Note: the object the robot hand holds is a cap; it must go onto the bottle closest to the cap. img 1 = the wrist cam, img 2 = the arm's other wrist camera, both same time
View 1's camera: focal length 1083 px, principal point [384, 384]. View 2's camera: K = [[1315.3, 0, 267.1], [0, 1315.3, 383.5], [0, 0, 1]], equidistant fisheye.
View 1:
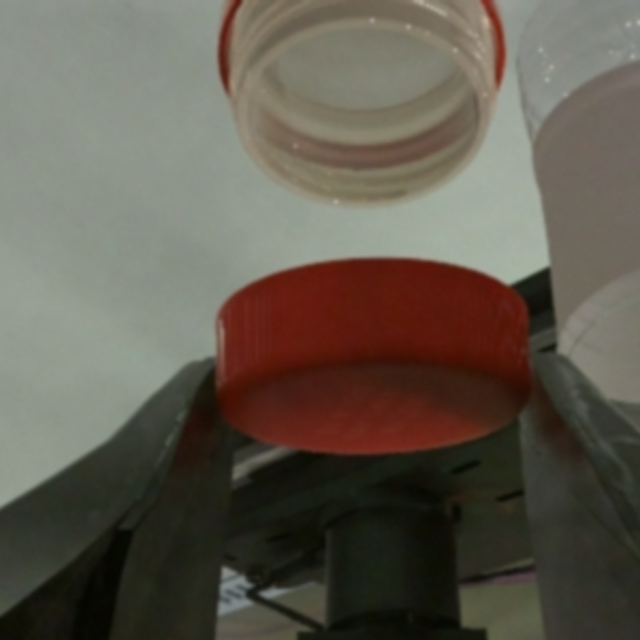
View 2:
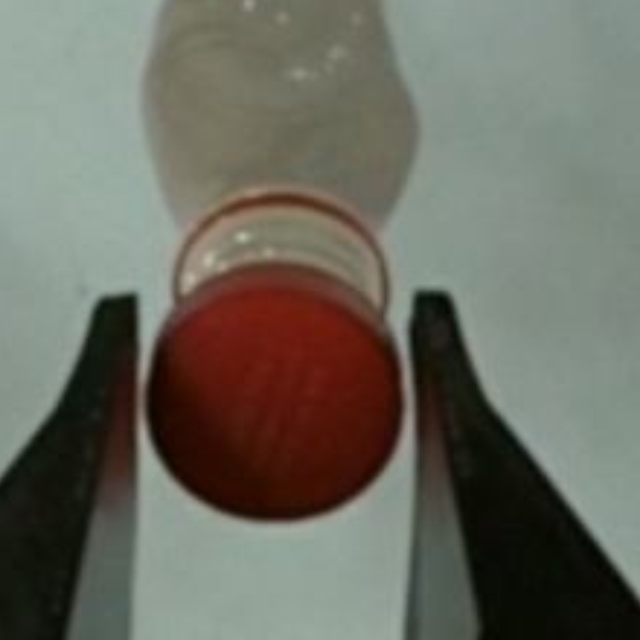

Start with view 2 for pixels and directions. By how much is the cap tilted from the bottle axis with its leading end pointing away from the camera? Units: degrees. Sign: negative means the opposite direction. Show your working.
Leading end at [275, 380]
10 mm back along its center line: [273, 409]
If it were straight, that would be at [274, 422]
The difference has a component of 11.9 px toward the camera
At about 5.09 px/mm, that's 11.9 / 5.09 = 2.3 mm
Its tail end leans asin(2.3 / 10) = 13° that way, so its leading end points away from the camera
Final answer: 13

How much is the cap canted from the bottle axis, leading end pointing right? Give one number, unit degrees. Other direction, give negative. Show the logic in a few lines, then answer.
Leading end at [275, 380]
10 mm back along its center line: [273, 409]
If it were straight, that would be at [274, 422]
The difference has a component of 0.7 px left
At about 6.69 px/mm, that's 0.7 / 6.69 = 0.1 mm
Its tail end leans asin(0.1 / 10) = 1° that way, so its leading end points right
Final answer: 1

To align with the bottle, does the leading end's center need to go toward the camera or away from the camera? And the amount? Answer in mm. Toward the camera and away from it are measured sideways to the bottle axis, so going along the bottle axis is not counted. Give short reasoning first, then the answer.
View 2: leading end at [275, 380], bottle at [280, 331]
View 1: leading end at [371, 325], bottle at [362, 123]
Let g be the gap along the axis, d the offset away from view 2's camera, and s the offset to the right in view 2
s ≈ -0.6 mm
In view 2 it looks 7.7 mm out along the axis: 0.6 g + 0.8 d = 7.7
In view 1 it looks 25.5 mm out along the axis: 0.69 g - 0.73 d + 0.01 s = 25.5
Solving: g = 26.3 mm, d = -10.1 mm
Final answer: away, 10.1 mm
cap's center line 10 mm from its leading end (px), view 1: [374, 398]
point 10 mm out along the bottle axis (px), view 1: [363, 177]
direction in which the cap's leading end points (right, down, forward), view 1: [-0.03, -0.94, 0.34]
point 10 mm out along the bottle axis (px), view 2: [279, 366]
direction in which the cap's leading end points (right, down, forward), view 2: [0.03, -0.43, 0.90]
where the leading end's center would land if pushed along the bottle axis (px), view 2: [277, 284]
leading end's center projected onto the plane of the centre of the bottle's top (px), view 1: [369, 176]

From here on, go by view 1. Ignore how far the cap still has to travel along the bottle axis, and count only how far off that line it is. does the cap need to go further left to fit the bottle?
yes
